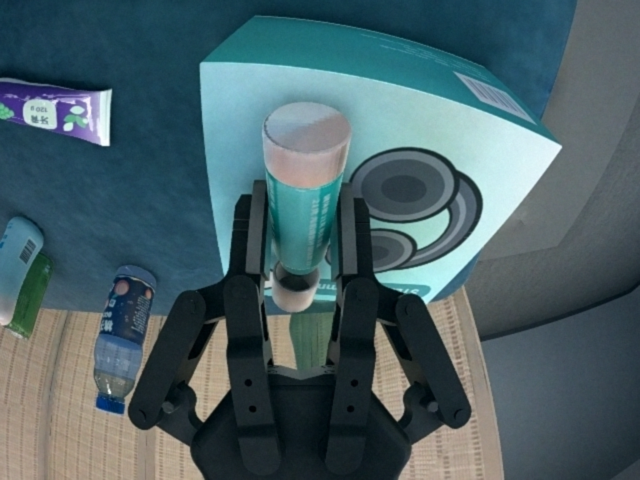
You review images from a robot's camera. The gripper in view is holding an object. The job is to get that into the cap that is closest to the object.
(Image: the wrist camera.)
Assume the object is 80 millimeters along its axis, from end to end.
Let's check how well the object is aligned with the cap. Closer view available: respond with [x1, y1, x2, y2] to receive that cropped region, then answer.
[180, 110, 410, 340]
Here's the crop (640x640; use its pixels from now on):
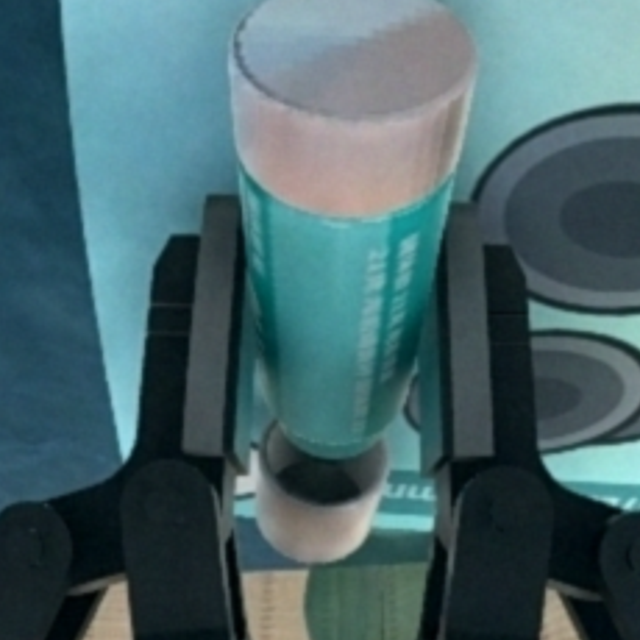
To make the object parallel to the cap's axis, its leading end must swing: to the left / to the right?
left
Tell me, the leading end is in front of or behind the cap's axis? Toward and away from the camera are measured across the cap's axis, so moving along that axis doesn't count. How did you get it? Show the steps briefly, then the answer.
Leading end at (333, 406), cap at (325, 451)
Gap along the axis ≈ 12.0 mm
Pushed straight in, it lands at (326, 441)
Its miss has a component of 10.7 px away from the viewer
Scale that way ≈ 4.4 px/mm
Offset = 10.7 / 4.4 = 2.4 mm
Final answer: behind
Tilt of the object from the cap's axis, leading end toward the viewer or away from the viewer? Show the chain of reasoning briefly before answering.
Leading end at (333, 406)
50 mm back along its center line: (343, 225)
If it were straight, that would be at (376, 195)
The difference has a component of 33.0 px toward the viewer
At about 4.97 px/mm, that's 33.0 / 4.97 = 6.6 mm
Its rear end leans asin(6.6 / 50) = 8° that way, so its leading end points away from the viewer
Final answer: away
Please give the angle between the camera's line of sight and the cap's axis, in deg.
32°
